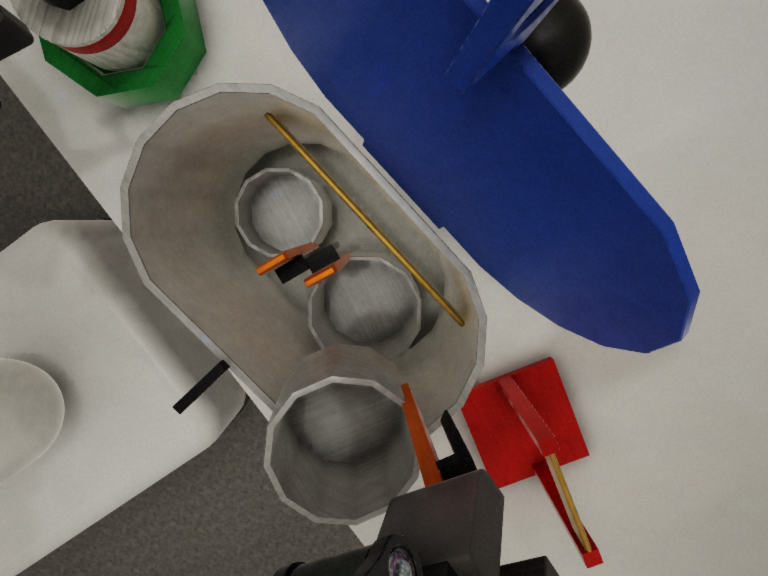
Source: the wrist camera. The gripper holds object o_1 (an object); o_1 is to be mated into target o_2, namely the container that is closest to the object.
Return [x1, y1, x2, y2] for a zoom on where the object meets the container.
[180, 176, 580, 576]
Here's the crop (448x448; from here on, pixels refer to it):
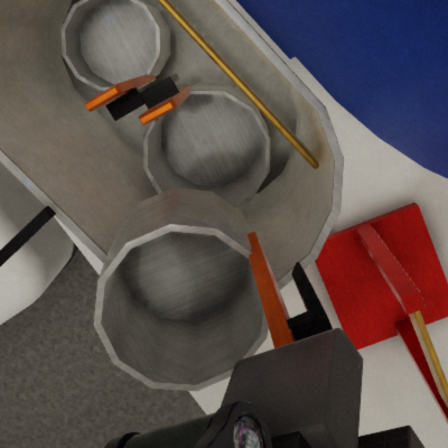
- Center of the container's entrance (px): (206, 153)
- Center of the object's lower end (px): (185, 256)
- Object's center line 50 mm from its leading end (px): (183, 339)
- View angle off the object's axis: 22°
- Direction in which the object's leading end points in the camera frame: [-0.07, -0.14, 0.99]
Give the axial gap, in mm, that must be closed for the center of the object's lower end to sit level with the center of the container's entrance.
Can't tell exactly when looking along the axis: about 61 to 86 mm. A side view would help.
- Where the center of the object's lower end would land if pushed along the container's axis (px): (200, 196)
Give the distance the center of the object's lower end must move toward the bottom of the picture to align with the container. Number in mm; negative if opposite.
-20.2
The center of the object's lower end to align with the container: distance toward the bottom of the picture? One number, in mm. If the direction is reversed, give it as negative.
-20.2
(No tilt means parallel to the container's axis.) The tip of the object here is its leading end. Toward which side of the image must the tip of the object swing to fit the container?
Right
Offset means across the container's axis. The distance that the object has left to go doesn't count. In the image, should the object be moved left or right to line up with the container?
Right
